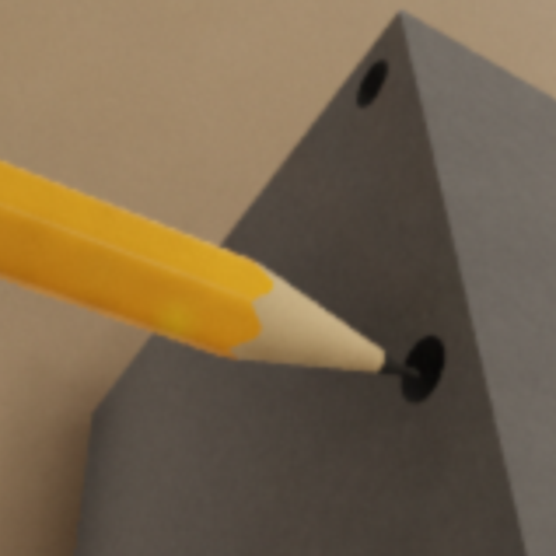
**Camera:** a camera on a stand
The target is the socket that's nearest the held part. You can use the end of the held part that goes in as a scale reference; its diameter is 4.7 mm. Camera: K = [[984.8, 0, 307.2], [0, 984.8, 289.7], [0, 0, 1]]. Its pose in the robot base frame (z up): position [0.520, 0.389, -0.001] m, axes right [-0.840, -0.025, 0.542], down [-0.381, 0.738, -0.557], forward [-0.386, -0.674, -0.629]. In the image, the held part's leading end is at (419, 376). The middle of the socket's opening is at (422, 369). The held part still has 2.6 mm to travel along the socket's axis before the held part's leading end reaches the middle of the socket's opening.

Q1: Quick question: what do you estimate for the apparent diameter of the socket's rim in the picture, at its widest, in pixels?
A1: 71

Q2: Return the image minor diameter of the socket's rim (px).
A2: 38

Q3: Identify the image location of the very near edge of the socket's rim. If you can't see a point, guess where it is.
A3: (440, 376)

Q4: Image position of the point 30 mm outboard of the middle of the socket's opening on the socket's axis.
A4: (84, 235)

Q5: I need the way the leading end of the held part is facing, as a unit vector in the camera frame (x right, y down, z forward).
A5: [0.85, 0.34, 0.40]

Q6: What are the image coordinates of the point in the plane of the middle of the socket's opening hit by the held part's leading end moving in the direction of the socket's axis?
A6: (446, 387)

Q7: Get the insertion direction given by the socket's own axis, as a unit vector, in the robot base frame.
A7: [-1.00, -0.04, 0.00]

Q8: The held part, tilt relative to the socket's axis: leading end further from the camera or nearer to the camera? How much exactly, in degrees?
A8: 1° nearer

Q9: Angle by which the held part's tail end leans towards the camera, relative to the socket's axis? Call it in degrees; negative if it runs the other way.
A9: -1

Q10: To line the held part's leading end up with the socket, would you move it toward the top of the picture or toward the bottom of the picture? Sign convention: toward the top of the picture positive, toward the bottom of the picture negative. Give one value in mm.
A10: 1

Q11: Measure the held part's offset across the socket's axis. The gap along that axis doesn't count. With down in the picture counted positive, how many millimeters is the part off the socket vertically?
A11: 1 mm

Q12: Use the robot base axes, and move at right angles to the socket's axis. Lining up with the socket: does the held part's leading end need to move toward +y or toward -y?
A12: -y

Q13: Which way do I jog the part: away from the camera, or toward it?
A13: away

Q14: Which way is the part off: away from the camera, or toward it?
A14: toward

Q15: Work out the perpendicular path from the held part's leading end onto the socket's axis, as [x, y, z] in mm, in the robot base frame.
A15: [0.1, -3.4, -2.6]

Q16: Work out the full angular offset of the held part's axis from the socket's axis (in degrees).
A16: 1
